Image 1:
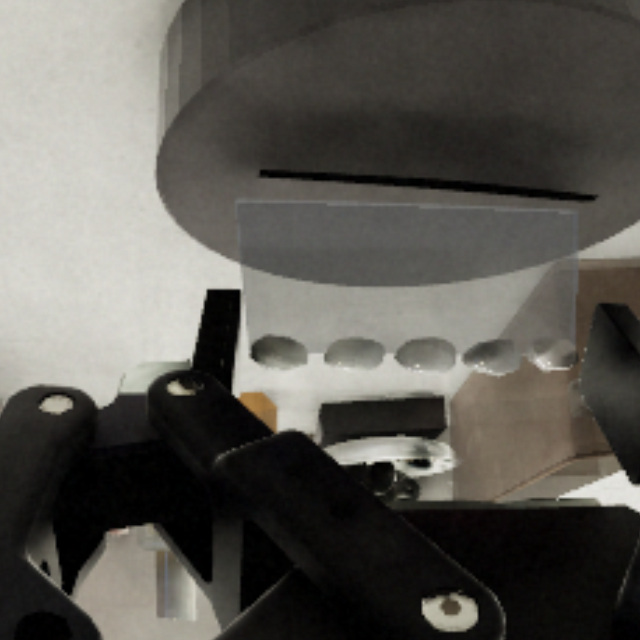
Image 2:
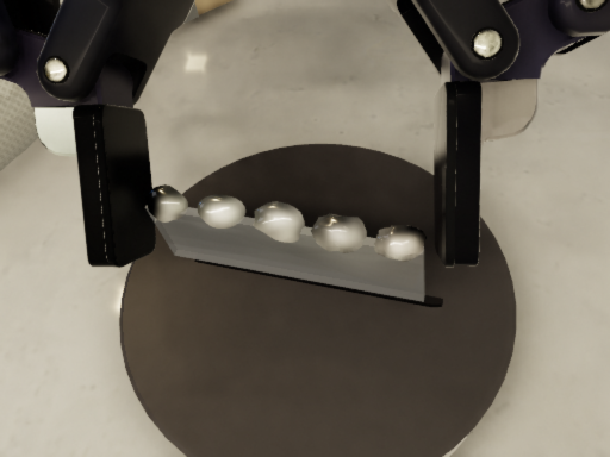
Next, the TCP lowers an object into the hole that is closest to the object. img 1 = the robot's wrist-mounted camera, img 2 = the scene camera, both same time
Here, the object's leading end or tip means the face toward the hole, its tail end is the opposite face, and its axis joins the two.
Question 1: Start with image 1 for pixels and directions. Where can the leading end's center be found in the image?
(418, 203)
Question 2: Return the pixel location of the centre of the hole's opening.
(441, 184)
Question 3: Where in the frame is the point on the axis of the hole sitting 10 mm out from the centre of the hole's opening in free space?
(448, 227)
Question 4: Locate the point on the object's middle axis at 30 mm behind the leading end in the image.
(429, 347)
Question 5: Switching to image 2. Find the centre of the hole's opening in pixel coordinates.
(313, 278)
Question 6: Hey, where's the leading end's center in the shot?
(294, 274)
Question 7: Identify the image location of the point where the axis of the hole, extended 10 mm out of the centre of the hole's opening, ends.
(311, 260)
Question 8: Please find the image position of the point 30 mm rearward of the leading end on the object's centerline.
(283, 227)
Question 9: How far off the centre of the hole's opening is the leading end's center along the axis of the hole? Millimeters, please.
4 mm
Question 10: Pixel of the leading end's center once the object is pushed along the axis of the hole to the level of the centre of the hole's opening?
(295, 281)
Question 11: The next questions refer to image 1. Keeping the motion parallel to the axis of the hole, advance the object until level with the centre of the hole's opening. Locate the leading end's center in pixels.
(416, 187)
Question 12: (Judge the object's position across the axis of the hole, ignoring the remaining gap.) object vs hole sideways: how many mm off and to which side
5 mm, left
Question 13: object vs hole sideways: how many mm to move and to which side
5 mm, right
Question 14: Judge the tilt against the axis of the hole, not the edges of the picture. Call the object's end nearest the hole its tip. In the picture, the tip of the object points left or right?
right
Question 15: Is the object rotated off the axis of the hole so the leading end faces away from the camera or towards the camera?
towards
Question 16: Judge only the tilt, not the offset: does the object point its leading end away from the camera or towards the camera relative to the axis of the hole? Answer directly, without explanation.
towards
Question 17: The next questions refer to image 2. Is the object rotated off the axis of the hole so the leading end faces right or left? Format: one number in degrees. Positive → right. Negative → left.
2
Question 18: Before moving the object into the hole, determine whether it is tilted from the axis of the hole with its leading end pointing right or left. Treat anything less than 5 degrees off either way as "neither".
neither
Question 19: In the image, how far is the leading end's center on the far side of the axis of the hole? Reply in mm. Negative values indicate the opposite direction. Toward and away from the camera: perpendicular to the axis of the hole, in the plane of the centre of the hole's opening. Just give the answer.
0
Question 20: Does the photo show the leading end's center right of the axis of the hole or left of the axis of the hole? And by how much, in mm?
left, 5 mm
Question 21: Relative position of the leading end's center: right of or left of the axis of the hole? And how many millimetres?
left, 5 mm
